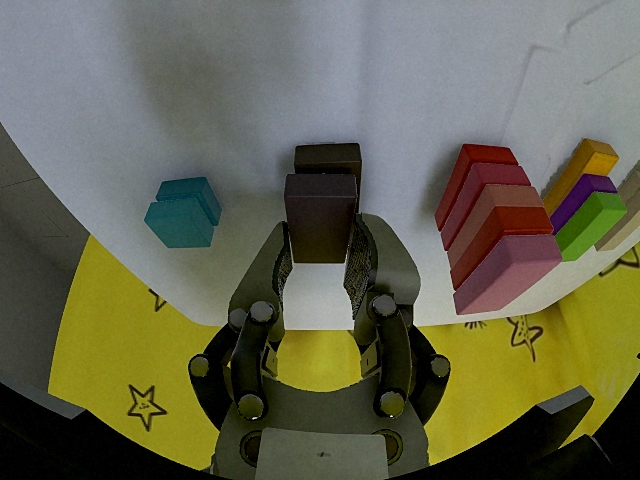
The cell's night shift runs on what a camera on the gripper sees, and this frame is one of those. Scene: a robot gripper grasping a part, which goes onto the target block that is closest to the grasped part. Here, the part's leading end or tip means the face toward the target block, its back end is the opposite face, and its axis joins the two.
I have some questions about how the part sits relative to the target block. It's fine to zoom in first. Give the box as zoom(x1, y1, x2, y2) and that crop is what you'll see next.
zoom(180, 90, 360, 270)
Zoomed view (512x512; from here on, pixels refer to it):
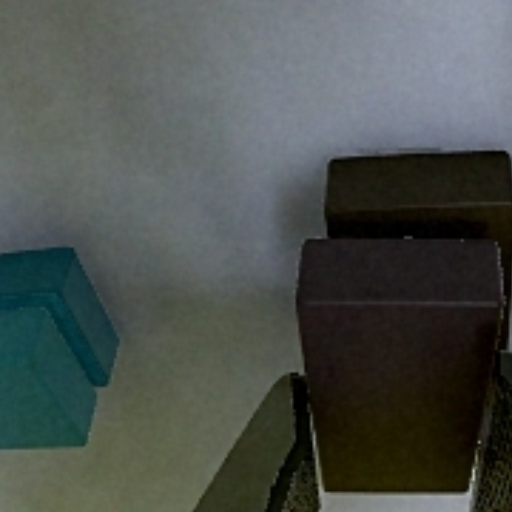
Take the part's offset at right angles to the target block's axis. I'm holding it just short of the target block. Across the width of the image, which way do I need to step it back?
To the right.
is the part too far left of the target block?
yes
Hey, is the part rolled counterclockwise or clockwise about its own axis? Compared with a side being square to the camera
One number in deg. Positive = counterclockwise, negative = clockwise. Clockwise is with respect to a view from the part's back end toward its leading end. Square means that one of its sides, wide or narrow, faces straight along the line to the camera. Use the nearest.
-0.6
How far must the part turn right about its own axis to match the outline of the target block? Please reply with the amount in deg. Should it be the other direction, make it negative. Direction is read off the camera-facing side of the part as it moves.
-4.2
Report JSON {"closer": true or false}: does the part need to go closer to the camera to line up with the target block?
{"closer": true}
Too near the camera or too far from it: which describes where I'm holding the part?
Too far from it.
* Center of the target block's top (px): x=427, y=329
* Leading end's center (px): x=397, y=354
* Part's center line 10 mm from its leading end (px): x=397, y=402
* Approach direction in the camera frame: [0.00, -0.85, 0.53]
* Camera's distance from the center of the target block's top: 14.4 cm
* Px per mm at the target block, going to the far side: 3.6
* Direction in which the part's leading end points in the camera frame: [0.00, -0.86, 0.51]
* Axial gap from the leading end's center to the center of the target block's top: 4 mm
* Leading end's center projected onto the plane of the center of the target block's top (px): x=397, y=336
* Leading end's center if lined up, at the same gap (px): x=427, y=347
